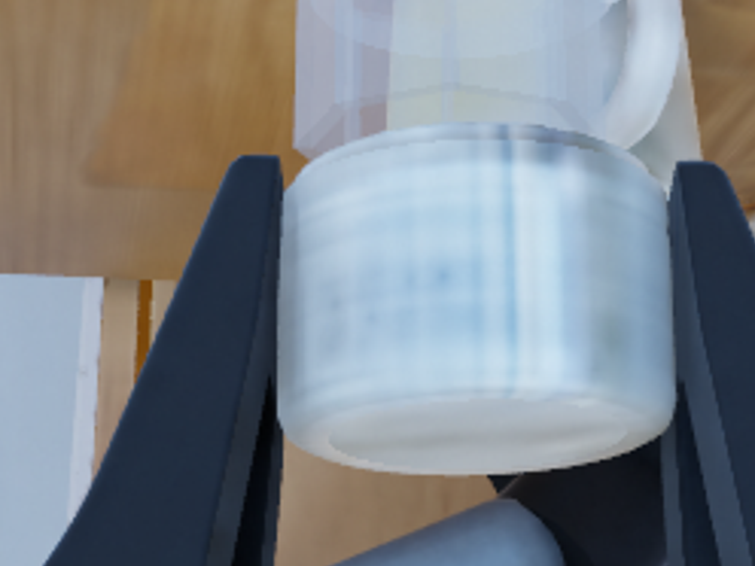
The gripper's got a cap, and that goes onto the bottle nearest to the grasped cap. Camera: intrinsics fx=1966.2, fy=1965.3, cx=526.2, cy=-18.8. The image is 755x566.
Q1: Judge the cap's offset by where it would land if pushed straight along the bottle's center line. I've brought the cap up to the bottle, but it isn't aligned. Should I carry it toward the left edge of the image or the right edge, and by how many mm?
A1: The left edge, 1.7 mm
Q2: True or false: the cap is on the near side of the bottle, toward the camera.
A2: True
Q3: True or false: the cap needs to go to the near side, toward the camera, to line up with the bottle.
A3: False
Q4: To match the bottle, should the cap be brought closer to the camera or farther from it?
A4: Farther
